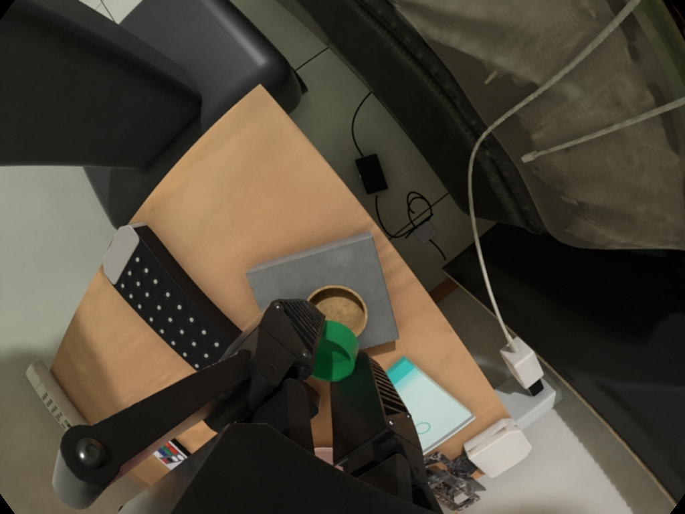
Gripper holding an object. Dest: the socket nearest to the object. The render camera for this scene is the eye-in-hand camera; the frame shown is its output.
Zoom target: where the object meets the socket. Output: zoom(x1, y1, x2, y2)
zoom(270, 270, 420, 420)
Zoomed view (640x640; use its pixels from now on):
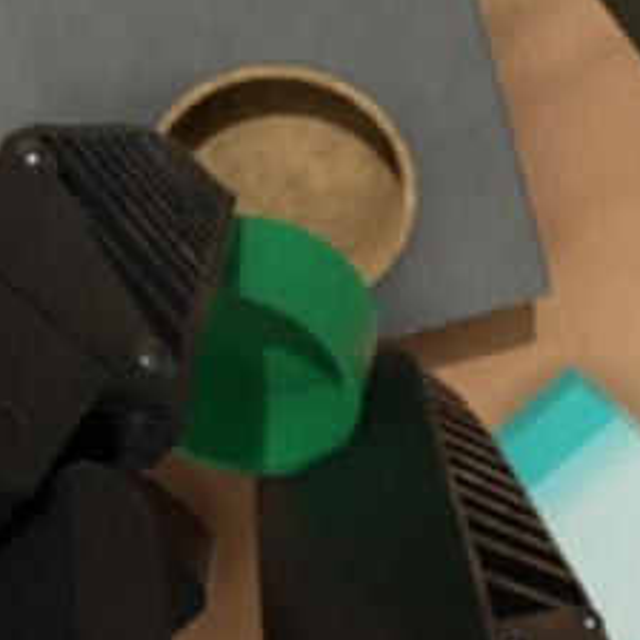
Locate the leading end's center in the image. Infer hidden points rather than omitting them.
[259, 307]
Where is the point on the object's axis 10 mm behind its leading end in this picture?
[240, 357]
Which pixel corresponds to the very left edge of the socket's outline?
[149, 179]
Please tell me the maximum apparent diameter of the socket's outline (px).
255
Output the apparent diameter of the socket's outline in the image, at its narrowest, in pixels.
229
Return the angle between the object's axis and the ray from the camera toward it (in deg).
41
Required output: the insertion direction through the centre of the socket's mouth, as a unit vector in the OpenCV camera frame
[0.03, -0.21, 0.98]
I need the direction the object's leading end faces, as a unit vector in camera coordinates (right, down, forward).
[0.19, -0.36, 0.91]
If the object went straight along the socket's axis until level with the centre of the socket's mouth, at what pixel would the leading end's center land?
[262, 279]
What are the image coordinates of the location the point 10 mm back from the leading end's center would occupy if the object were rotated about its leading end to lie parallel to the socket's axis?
[253, 347]
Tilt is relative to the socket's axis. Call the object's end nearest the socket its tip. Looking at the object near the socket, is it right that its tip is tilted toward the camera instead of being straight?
Yes
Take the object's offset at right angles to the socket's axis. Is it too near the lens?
No
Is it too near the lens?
No
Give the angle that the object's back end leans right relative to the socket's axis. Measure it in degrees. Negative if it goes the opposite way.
-8
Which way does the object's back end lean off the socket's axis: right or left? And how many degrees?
8° left
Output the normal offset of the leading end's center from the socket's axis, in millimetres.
12.2
